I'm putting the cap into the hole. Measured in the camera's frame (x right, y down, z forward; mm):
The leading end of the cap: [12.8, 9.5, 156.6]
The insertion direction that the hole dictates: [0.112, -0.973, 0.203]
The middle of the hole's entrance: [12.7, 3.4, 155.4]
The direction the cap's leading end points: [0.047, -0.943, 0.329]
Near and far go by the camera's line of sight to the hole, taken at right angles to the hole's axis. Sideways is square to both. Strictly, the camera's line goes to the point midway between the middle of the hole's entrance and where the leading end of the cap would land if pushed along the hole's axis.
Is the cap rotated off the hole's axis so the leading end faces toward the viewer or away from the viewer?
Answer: Away
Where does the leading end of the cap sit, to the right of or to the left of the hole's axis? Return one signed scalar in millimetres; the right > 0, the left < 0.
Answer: 1
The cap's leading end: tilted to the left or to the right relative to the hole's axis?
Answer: Left
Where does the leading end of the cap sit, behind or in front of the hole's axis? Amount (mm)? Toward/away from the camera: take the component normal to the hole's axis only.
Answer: 2 mm behind
